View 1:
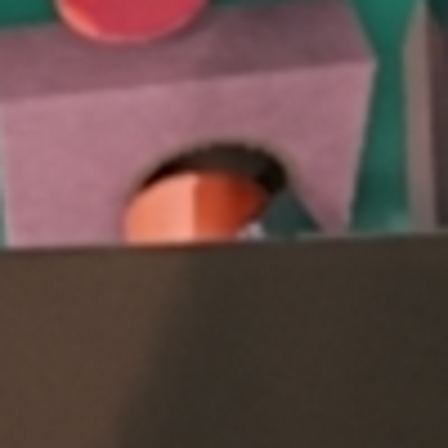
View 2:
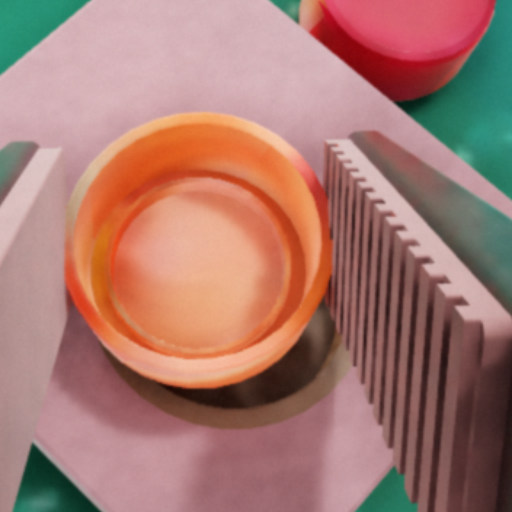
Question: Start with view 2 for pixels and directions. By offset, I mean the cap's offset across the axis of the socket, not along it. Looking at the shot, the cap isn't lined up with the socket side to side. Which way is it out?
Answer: Left
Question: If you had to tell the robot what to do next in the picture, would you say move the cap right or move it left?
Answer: I'd say move it right.
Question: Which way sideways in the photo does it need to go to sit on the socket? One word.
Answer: right
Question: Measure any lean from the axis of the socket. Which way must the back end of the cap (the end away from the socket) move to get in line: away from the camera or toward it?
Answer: Away from the camera
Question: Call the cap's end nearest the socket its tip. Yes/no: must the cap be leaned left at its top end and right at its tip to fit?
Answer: no
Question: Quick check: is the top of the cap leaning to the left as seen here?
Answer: Yes.
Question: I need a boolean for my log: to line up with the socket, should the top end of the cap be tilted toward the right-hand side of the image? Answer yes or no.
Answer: yes
